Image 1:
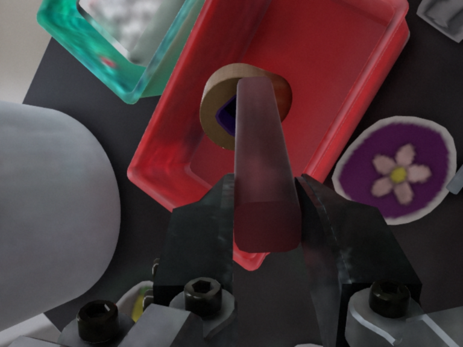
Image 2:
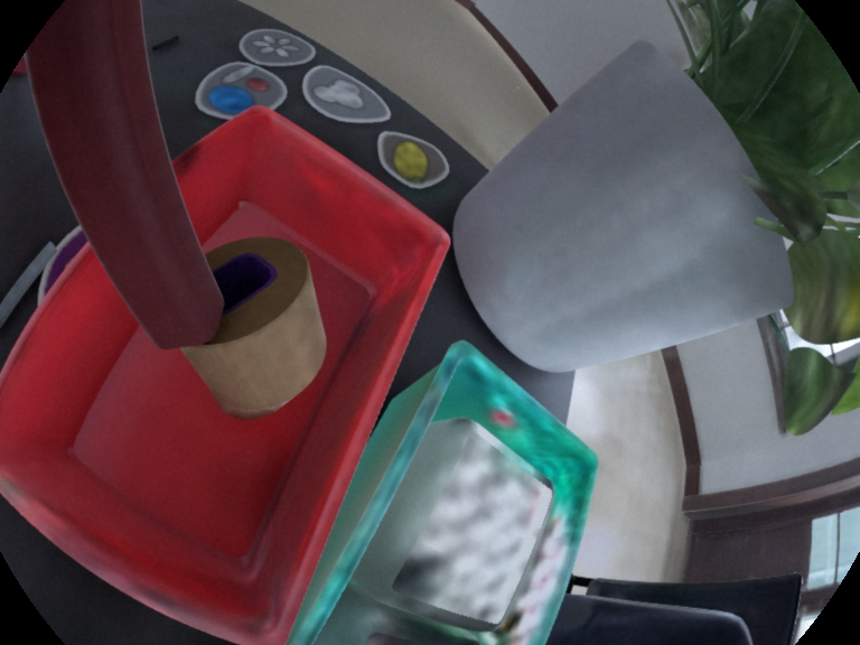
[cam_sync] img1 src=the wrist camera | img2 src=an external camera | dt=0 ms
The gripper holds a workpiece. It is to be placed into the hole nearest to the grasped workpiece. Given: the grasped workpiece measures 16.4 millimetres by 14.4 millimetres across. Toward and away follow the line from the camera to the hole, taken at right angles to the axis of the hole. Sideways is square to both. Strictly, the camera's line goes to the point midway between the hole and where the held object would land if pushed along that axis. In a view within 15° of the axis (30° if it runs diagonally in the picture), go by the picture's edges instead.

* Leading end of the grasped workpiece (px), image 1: (254, 91)
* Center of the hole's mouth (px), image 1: (238, 115)
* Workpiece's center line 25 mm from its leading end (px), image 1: (256, 107)
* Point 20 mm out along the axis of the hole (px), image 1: (238, 130)
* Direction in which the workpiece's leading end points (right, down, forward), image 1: [0.02, -0.42, 0.91]
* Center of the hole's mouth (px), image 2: (232, 282)
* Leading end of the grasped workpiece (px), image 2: (189, 320)
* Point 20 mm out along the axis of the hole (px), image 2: (205, 207)
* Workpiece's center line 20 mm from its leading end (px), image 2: (148, 246)
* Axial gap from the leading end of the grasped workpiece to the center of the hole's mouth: 1 mm
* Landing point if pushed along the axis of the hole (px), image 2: (190, 322)
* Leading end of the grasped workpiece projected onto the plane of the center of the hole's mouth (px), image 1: (254, 91)

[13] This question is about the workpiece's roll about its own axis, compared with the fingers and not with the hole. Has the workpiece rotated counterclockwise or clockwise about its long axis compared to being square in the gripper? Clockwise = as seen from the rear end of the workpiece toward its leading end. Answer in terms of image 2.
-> Counterclockwise

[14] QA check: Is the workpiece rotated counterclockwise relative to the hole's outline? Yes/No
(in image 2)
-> No

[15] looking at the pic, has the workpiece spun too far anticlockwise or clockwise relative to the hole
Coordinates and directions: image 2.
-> clockwise

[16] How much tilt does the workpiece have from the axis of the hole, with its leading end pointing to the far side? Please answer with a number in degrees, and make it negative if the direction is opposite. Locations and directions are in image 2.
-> 1

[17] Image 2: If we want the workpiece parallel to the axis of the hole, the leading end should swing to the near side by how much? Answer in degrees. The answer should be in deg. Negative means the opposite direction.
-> 1

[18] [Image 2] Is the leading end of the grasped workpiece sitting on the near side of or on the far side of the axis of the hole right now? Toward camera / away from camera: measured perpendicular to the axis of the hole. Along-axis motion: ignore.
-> Near side

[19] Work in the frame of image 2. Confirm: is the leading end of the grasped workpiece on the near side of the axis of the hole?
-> Yes

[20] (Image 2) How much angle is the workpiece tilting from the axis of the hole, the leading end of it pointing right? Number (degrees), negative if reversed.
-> 1

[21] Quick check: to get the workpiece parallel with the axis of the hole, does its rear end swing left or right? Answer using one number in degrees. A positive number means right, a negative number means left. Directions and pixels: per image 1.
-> 0
